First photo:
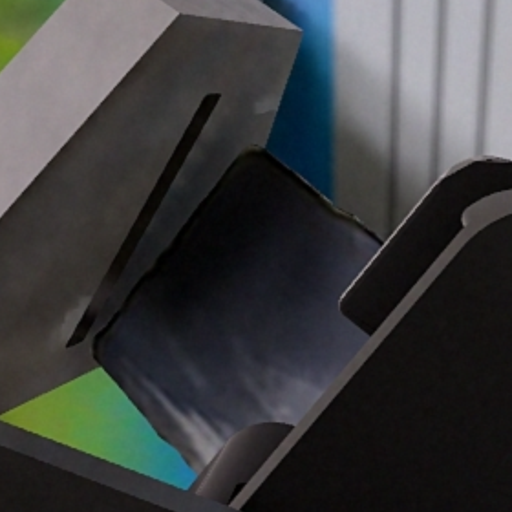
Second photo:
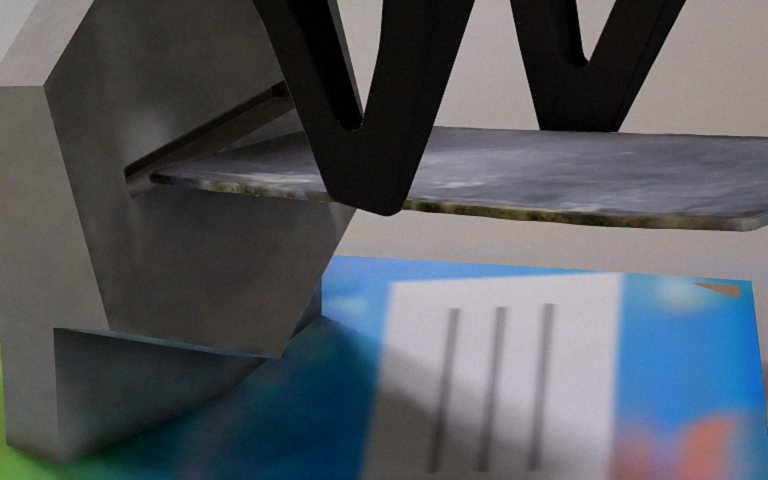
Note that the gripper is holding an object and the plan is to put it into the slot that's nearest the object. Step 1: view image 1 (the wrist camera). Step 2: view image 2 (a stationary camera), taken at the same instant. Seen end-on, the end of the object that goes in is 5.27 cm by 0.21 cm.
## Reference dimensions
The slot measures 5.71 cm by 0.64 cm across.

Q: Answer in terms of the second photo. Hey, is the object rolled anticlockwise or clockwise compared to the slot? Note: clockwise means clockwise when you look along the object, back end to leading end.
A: clockwise

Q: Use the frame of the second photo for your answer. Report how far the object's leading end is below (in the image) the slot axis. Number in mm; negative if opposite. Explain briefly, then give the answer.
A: Leading end at [239, 151], slot at [223, 130]
Gap along the axis ≈ 4.4 mm
Pushed straight in, it lands at [222, 151]
Its miss has a component of 21.1 px toward the bottom of the picture
Scale that way ≈ 5.18 px/mm
Offset = 21.1 / 5.18 = 4.1 mm
So: +4.1

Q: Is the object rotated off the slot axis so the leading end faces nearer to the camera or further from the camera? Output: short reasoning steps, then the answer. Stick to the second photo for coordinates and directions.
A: If it were straight, the object would be seen about 48° from end-on
It's seen about 44° from end-on
Its back end leans 48 - 44 = 4° nearer to the camera, so its leading end points further from the camera
So: further

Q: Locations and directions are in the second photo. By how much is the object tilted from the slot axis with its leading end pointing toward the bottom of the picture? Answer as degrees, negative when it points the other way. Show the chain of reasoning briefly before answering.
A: Leading end at [239, 151]
50 mm back along its center line: [433, 162]
If it were straight, that would be at [444, 151]
The difference has a component of 11.0 px toward the bottom of the picture
At about 5.54 px/mm, that's 11.0 / 5.54 = 2.0 mm
Its back end leans asin(2.0 / 50) = 2° that way, so its leading end points toward the top of the picture
So: -2
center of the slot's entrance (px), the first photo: [139, 227]
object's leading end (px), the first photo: [163, 246]
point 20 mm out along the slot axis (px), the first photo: [222, 294]
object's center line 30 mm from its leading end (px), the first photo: [283, 355]
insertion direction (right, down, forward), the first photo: [-0.76, -0.59, 0.25]
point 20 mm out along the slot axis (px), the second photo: [301, 129]
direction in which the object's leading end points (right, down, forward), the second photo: [-0.73, -0.06, 0.68]
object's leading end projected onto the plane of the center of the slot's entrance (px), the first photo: [145, 232]
